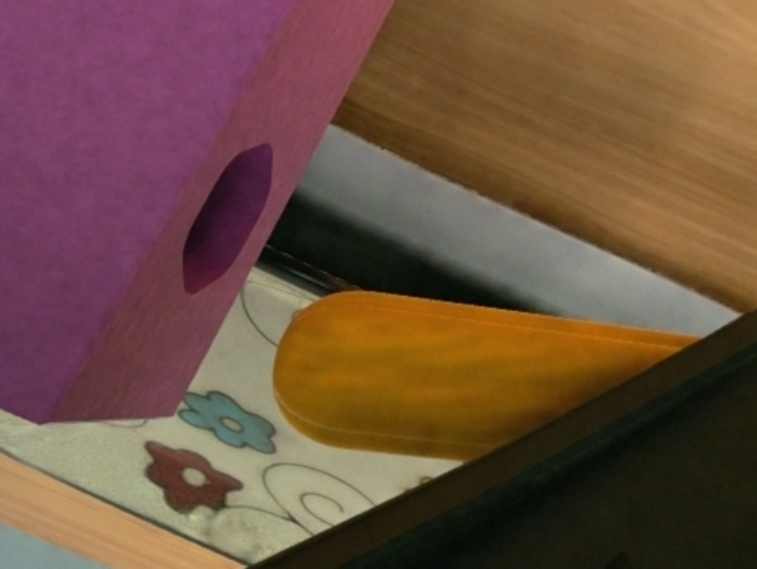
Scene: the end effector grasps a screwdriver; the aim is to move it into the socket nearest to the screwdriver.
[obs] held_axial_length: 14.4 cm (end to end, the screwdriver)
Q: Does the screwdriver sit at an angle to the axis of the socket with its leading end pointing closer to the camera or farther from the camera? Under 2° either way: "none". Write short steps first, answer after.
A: If it were straight, the screwdriver would be seen about 77° from end-on
It's seen about 82° from end-on
Its tail end leans 82 - 77 = 5° farther from the camera, so its leading end points closer to the camera
So: closer
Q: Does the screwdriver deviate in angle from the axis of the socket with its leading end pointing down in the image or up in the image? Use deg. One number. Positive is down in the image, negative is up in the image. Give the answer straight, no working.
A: 15
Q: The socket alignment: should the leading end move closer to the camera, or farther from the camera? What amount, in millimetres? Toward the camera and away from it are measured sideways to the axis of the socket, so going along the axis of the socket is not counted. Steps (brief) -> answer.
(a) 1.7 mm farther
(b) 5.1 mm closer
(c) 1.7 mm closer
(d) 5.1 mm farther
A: Leading end at [276, 358], socket at [230, 217]
Gap along the axis ≈ 12.2 mm
Pushed straight in, it lands at [171, 315]
Its miss has a component of 5.5 px closer to the camera
Scale that way ≈ 3.19 px/mm
Offset = 5.5 / 3.19 = 1.7 mm
So: a
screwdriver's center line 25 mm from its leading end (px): [503, 386]
